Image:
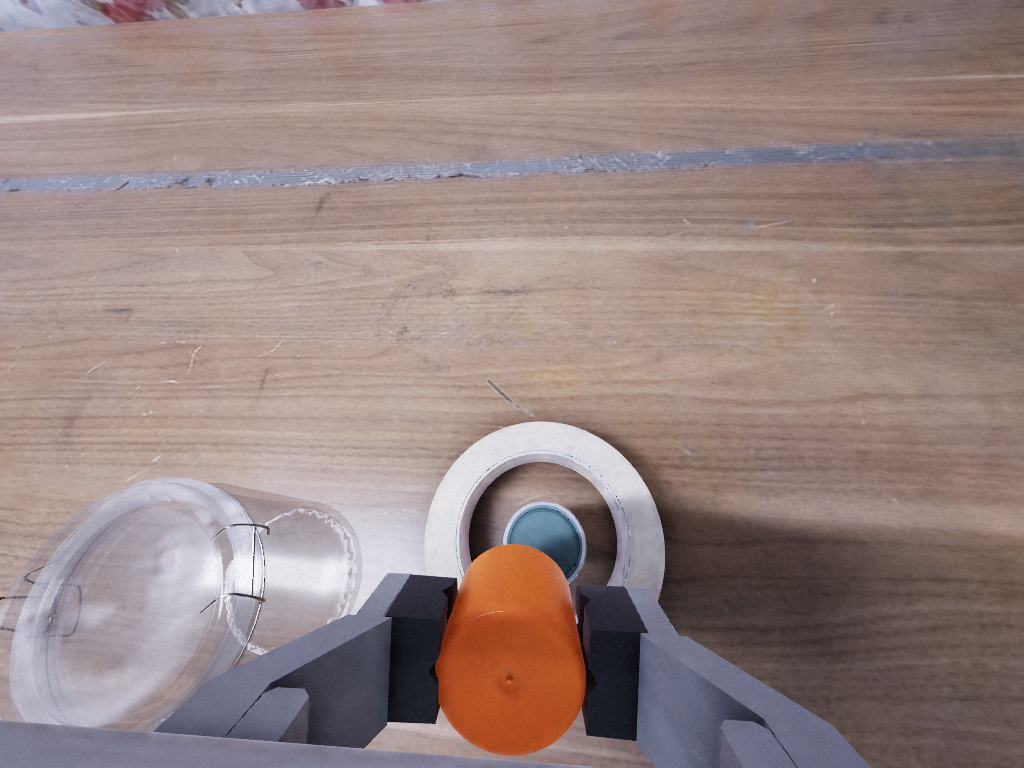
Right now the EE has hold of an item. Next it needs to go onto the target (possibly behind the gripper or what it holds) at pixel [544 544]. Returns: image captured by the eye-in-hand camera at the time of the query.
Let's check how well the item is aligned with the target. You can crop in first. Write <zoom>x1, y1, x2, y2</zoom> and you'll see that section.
<zoom>330, 450, 620, 740</zoom>
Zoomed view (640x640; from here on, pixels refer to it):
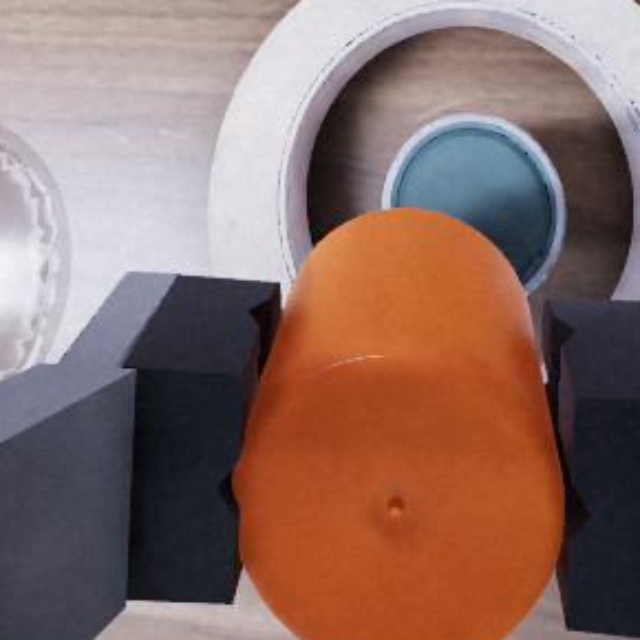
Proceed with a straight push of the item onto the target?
No. Swing the item's tail end 21.8° up in the image, pivoting on its leading end. Shift the item 7.5 mm right and 11.5 mm up in the image. Then guide it straight on.
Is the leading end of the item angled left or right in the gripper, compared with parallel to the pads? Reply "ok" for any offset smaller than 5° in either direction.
ok
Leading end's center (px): (406, 330)
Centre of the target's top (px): (473, 208)
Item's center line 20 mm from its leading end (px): (398, 472)
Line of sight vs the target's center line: 1.7°
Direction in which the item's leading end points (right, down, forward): [0.04, 0.00, 1.00]
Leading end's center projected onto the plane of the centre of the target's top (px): (417, 305)
